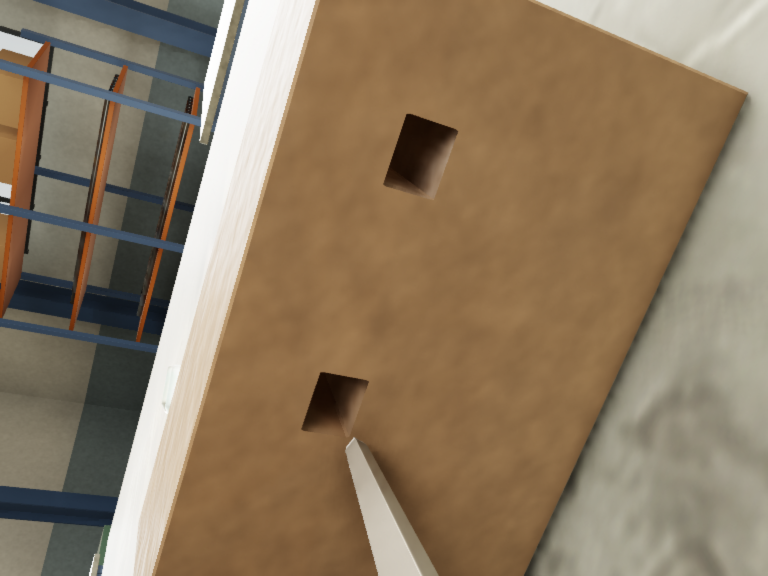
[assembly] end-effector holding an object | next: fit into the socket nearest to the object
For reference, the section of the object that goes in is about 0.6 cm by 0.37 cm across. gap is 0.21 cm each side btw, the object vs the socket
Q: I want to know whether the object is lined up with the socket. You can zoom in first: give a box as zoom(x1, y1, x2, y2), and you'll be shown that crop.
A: zoom(180, 270, 480, 570)
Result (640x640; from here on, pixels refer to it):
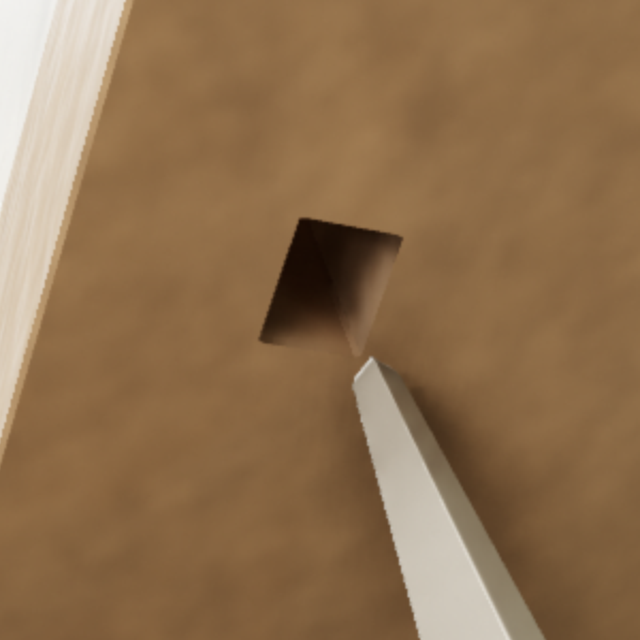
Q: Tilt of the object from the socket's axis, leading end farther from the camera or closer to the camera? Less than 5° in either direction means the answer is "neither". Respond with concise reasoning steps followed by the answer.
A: Leading end at (373, 372)
20 mm back along its center line: (446, 553)
If it were straight, that would be at (445, 556)
The difference has a component of 2.5 px closer to the camera
At about 12.65 px/mm, that's 2.5 / 12.65 = 0.2 mm
Its rear end leans asin(0.2 / 20) = 1° that way, so its leading end points farther from the camera
So: neither
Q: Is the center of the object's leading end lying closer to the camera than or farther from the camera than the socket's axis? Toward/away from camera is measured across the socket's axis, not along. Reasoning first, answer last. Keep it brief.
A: Leading end at (373, 372), socket at (330, 289)
Gap along the axis ≈ 0.6 mm
Pushed straight in, it lands at (371, 368)
Its miss has a component of 88.7 px farther from the camera
Scale that way ≈ 11.59 px/mm
Offset = 88.7 / 11.59 = 7.7 mm
So: farther
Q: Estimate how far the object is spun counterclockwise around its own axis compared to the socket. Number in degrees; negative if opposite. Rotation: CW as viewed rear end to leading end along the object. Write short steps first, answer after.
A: Across its leading end, its midline runs from (362, 386) to (384, 359)
Matched to the socket, that would run from (367, 388) to (379, 357)
So it's rolled about 21° clockwise
So: -21
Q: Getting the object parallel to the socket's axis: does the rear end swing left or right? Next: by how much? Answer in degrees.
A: 0°
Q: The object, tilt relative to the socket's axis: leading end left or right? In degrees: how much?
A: 0°
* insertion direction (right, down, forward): [-0.26, -0.35, 0.90]
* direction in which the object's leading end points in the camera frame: [-0.26, -0.34, 0.90]
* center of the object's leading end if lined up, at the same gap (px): (332, 293)
